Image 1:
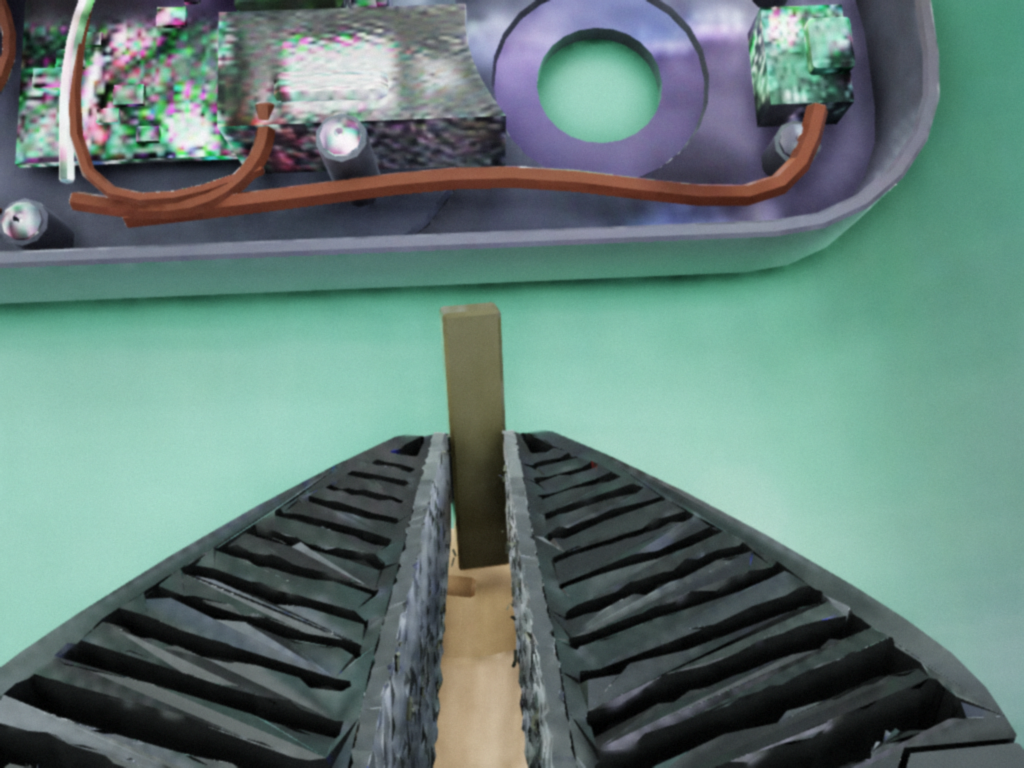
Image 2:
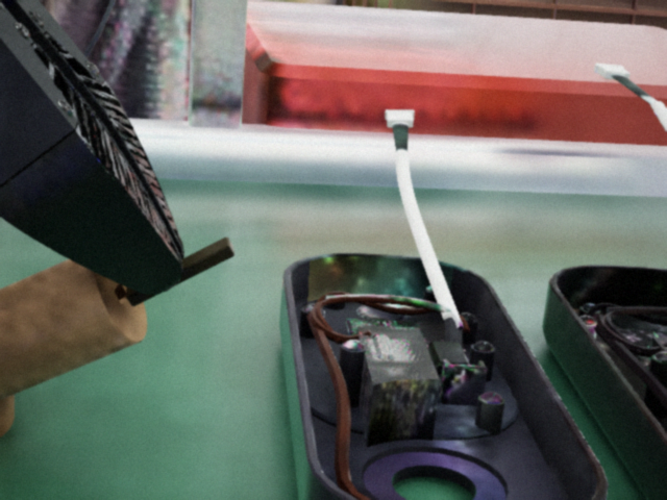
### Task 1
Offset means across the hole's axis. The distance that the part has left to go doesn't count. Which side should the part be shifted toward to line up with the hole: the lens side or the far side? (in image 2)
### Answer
the far side
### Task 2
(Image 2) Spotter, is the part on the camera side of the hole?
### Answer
Yes
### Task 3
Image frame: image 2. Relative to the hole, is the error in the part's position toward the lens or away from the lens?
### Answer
Toward the lens
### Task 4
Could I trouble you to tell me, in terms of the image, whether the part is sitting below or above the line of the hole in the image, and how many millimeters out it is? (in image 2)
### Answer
Below, 1.8 mm
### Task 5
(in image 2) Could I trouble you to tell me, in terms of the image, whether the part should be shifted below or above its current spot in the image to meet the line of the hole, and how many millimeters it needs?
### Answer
Above, 1.8 mm
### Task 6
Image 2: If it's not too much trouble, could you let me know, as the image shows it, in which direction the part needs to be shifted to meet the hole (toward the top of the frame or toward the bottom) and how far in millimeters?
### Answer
Toward the top of the frame, 1.8 mm
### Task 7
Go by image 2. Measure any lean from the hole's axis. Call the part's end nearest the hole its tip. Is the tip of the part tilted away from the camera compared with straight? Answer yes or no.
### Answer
no
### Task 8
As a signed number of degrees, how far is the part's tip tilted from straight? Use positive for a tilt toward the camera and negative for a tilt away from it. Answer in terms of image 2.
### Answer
+8°
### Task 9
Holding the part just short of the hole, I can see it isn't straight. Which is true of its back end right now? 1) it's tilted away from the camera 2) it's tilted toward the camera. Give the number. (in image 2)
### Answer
1
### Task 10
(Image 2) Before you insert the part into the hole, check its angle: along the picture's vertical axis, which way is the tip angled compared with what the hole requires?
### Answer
Down
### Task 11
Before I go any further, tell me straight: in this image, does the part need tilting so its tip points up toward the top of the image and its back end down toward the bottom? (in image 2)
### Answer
Yes
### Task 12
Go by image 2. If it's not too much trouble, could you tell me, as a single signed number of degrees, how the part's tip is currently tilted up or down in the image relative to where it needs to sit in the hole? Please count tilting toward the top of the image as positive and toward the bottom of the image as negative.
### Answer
-4°
